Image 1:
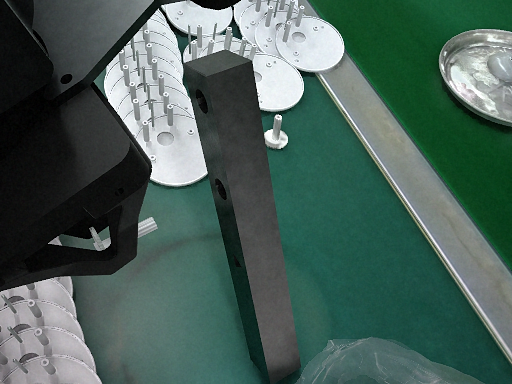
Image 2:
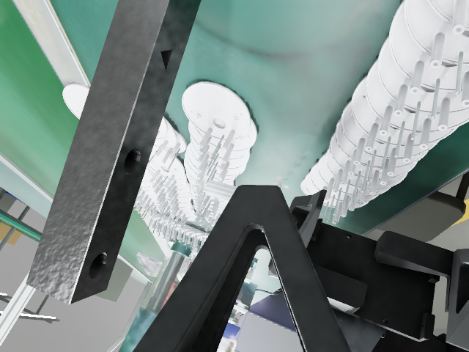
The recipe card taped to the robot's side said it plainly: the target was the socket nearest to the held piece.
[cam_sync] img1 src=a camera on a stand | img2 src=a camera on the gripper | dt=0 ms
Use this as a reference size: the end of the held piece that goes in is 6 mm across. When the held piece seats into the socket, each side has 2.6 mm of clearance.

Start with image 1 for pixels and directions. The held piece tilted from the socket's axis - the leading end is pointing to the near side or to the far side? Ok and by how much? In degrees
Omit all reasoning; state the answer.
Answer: near side, 2.0°
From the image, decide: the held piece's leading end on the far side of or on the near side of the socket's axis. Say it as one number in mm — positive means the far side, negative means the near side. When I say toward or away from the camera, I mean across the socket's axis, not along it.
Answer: -2.6
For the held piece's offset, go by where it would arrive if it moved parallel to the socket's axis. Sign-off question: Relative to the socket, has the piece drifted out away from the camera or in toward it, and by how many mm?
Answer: In toward the camera, 2.6 mm
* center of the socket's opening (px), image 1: (220, 189)
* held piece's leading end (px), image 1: (154, 222)
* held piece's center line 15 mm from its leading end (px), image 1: (123, 238)
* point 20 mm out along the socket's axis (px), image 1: (183, 205)
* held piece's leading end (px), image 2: (208, 187)
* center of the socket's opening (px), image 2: (132, 161)
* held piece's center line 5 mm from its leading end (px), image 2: (220, 190)
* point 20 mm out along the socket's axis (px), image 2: (174, 175)
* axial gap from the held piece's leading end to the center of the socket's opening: 35.7 mm
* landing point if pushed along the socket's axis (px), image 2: (128, 159)
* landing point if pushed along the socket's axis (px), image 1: (224, 192)
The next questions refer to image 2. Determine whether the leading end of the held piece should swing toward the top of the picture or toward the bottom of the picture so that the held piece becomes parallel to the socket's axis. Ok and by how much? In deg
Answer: up, 3.4°
